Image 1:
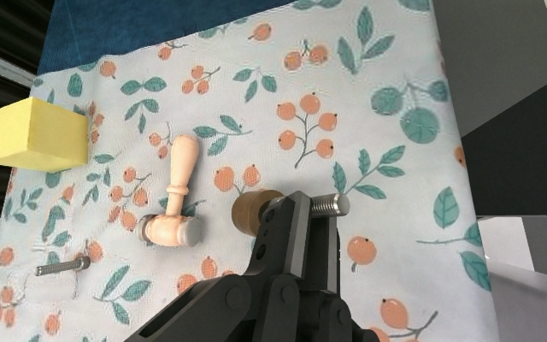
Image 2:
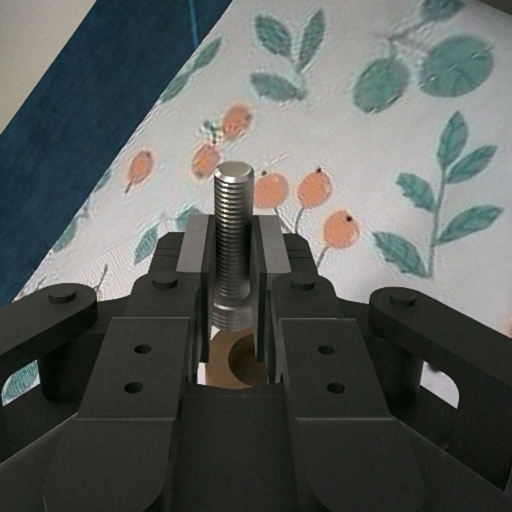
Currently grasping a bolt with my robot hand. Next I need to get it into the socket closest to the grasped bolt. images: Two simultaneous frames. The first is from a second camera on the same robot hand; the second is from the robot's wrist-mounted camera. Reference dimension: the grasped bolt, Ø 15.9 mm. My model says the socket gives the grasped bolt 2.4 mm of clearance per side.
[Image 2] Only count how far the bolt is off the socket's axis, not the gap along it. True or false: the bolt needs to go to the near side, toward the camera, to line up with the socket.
False

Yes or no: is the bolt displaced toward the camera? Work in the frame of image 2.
Yes

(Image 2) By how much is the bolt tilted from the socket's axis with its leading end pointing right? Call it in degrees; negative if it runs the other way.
1

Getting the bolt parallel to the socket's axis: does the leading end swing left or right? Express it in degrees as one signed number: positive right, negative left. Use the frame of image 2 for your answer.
-1

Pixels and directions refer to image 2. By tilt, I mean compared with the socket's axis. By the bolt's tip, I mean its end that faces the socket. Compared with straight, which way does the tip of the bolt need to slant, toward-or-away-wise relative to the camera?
Away from the camera

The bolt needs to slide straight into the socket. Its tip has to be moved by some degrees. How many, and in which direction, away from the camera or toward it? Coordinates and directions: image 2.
6 degrees, away from the camera.

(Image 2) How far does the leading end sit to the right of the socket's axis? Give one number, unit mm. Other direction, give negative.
-9.5

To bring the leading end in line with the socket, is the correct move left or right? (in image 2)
right
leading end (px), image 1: [278, 211]
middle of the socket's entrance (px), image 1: [271, 215]
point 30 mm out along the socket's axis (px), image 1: [296, 218]
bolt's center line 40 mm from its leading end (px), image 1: [326, 205]
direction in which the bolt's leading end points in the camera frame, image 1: [-0.52, 0.21, 0.83]
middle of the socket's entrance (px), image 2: [260, 359]
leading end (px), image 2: [232, 313]
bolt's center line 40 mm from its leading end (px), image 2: [233, 201]
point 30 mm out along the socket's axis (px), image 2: [266, 300]
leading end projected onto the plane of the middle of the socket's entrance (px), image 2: [230, 359]
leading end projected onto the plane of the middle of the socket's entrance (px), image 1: [260, 209]

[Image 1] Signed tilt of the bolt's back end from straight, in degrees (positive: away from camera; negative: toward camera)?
+2°

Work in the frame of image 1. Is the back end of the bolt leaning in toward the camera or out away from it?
away

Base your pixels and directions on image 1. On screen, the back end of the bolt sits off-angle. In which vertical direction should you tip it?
Down

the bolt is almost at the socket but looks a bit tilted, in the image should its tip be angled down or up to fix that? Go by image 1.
its tip should be angled up.
